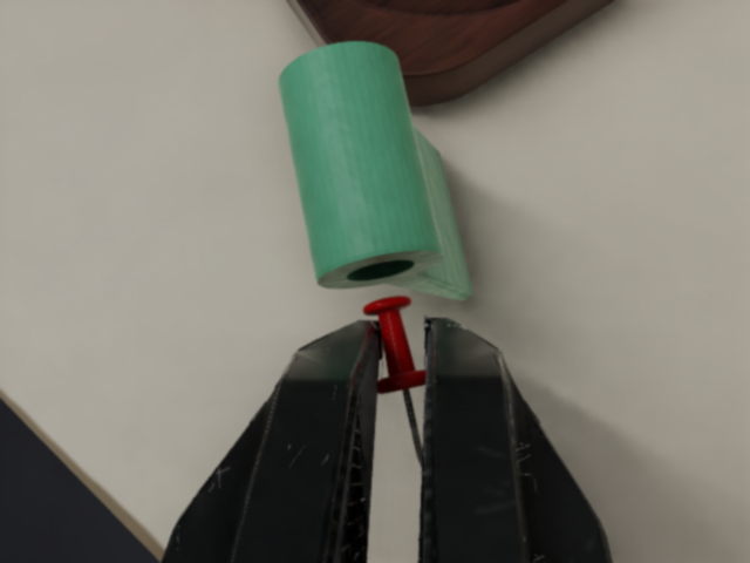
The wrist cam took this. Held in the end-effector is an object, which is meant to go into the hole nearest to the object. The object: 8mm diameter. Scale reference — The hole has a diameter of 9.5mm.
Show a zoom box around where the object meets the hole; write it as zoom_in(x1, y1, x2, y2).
zoom_in(210, 190, 560, 540)
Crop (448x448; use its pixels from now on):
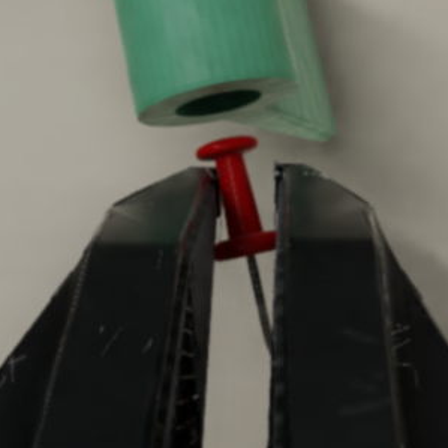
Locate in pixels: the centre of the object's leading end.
(224, 138)
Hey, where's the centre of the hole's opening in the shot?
(218, 103)
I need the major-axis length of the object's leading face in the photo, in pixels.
64 px
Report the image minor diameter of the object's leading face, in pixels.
8 px
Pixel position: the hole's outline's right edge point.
(261, 94)
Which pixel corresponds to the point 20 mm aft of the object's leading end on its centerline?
(265, 323)
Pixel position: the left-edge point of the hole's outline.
(174, 113)
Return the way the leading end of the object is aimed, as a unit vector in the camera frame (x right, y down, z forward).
[-0.21, -0.97, 0.15]
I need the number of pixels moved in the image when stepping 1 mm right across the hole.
9.3
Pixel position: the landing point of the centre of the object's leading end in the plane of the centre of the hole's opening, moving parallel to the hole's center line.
(218, 108)
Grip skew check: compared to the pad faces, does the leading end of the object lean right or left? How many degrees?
left, 13°
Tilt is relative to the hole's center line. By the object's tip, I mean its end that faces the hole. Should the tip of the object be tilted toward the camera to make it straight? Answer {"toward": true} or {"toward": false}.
{"toward": false}
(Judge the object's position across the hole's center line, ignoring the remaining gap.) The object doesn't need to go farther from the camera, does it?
No, it doesn't.
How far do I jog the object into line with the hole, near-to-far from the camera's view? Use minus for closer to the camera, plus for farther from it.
-2 mm
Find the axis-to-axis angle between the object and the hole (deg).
4°
